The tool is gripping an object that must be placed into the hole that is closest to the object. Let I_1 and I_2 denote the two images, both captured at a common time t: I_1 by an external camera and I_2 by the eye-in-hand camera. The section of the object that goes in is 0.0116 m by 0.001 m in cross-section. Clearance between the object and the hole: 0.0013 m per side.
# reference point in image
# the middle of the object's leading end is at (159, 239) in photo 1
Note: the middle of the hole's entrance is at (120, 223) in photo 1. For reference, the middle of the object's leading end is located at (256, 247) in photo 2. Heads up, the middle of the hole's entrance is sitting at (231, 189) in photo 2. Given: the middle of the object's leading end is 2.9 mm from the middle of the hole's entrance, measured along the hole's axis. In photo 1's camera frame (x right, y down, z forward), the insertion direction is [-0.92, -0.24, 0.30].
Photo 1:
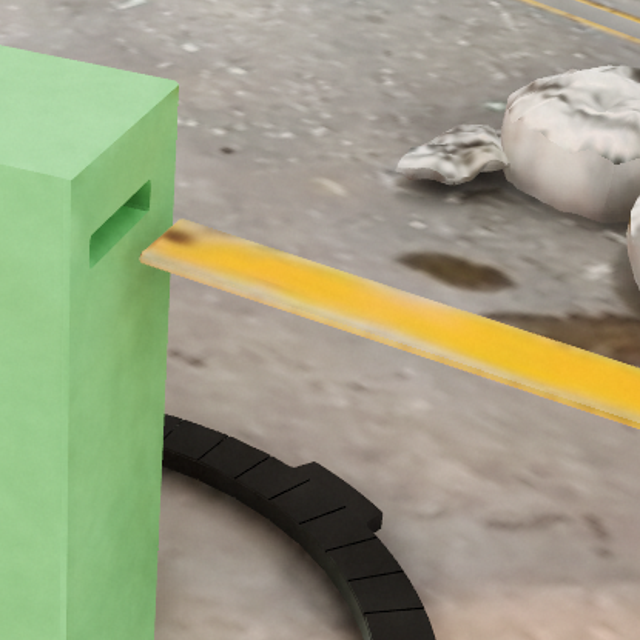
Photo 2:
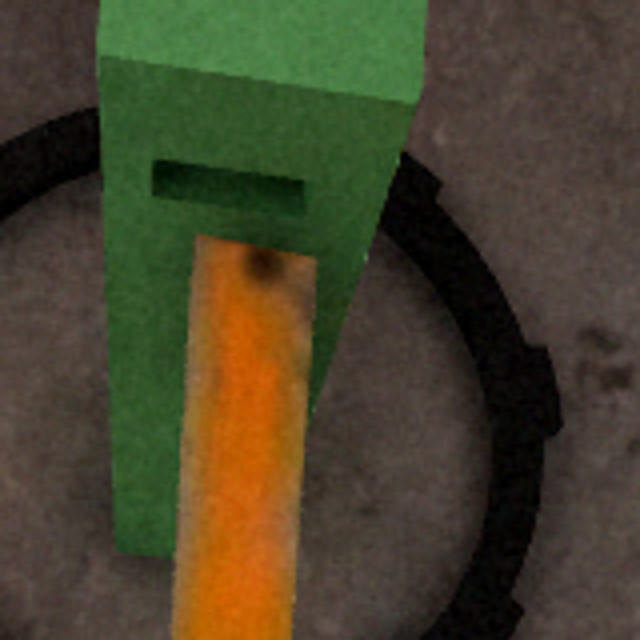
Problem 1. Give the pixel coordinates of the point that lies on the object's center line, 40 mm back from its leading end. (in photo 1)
(558, 369)

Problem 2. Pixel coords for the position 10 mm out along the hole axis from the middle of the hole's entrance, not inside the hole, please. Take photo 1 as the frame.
(218, 245)

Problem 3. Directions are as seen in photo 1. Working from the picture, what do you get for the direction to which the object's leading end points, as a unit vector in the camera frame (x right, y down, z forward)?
[-0.92, -0.32, 0.22]

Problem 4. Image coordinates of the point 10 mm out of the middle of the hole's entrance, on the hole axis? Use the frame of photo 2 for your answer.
(224, 298)

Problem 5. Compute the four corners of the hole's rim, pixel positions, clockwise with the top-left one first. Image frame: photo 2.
(151, 157), (315, 181), (306, 218), (150, 196)

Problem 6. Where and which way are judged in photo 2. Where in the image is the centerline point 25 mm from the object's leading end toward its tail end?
(240, 531)

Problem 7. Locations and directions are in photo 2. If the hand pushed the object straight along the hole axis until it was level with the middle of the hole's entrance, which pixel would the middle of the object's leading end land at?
(258, 217)

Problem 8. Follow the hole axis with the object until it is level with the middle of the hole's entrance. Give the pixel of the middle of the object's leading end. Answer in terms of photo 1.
(131, 232)

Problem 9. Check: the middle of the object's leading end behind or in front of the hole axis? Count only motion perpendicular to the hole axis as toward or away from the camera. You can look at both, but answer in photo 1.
Behind

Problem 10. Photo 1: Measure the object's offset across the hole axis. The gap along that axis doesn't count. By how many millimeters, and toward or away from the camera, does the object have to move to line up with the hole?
4 mm toward the camera.

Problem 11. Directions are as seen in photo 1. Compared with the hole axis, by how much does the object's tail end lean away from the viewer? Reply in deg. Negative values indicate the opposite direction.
4

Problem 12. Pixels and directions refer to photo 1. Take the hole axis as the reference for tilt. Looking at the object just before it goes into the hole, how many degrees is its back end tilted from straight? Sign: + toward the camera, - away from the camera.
-4°

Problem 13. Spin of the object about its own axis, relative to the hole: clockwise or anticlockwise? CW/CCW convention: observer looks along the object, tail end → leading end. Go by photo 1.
Clockwise

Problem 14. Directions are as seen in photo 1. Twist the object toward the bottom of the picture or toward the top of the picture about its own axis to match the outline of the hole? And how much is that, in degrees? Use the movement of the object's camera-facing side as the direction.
Down, 7°

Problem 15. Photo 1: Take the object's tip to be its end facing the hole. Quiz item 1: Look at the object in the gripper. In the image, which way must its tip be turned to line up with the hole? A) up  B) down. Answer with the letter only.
B

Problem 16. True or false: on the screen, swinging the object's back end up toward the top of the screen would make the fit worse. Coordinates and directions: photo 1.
False

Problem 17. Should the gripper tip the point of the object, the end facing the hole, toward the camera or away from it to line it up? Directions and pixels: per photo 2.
Away from it

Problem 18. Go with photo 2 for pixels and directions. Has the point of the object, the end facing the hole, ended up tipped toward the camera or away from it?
Toward the camera
